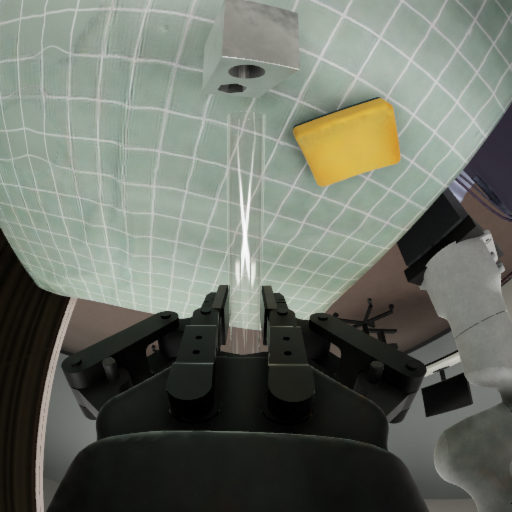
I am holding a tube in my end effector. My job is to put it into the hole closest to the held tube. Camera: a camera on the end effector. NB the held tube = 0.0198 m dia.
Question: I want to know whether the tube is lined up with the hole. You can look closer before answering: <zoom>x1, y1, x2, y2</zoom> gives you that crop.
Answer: <zoom>100, 20, 320, 240</zoom>
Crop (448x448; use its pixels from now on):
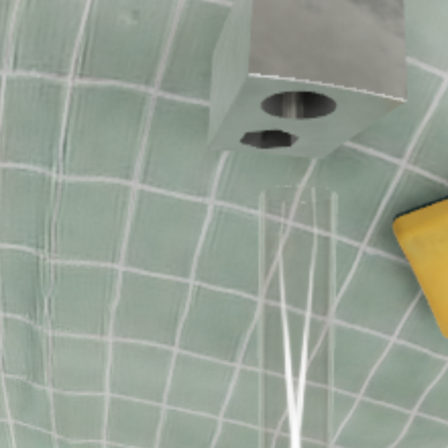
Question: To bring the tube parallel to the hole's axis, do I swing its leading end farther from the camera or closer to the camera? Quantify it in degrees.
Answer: farther, 0.8°
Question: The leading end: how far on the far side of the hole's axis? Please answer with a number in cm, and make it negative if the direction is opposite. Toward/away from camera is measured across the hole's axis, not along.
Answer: -0.61
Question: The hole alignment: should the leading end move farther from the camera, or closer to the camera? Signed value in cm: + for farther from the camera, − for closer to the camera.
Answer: 0.61
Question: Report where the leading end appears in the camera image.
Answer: (298, 193)
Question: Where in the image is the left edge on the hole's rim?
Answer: (260, 106)
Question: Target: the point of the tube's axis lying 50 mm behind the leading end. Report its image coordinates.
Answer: (295, 380)
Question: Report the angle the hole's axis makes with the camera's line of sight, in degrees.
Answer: 66.1°
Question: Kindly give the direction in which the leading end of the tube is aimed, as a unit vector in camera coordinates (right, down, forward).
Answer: [0.02, -0.94, -0.33]
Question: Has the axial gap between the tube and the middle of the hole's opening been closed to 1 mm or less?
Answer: no
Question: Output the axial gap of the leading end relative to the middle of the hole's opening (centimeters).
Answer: 2.85 cm
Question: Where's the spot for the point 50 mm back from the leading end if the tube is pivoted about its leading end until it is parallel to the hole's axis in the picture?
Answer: (296, 381)
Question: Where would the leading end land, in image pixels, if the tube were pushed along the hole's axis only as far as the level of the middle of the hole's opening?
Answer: (300, 97)
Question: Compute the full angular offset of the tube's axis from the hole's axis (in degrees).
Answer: 0.8°
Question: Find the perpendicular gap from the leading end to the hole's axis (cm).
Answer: 0.61 cm
